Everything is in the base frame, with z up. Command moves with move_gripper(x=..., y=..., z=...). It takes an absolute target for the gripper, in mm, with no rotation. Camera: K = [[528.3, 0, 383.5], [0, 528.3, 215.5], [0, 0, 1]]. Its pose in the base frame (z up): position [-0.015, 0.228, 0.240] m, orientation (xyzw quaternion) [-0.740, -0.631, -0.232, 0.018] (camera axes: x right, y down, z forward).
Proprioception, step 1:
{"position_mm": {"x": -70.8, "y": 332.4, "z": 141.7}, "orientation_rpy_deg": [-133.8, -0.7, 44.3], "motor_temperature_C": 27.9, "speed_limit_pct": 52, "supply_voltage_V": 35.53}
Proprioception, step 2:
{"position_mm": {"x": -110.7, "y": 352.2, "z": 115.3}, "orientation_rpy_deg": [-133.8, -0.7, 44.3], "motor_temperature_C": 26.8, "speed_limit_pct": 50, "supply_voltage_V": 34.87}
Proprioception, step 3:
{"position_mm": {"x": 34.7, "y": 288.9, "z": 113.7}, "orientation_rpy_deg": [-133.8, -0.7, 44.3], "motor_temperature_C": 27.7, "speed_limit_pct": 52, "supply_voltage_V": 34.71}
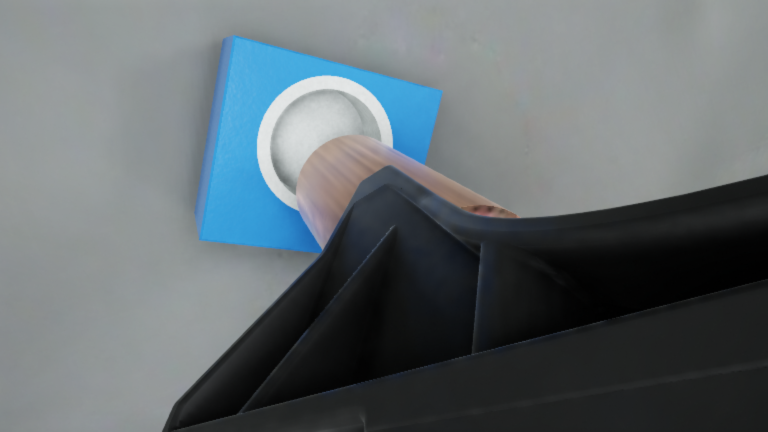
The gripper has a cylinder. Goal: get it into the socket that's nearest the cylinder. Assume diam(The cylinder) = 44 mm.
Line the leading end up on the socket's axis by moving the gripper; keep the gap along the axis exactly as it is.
move_gripper(x=18.2, y=283.7, z=113.7)

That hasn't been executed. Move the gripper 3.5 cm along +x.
move_gripper(x=69.7, y=288.9, z=113.7)

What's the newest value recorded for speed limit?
52%
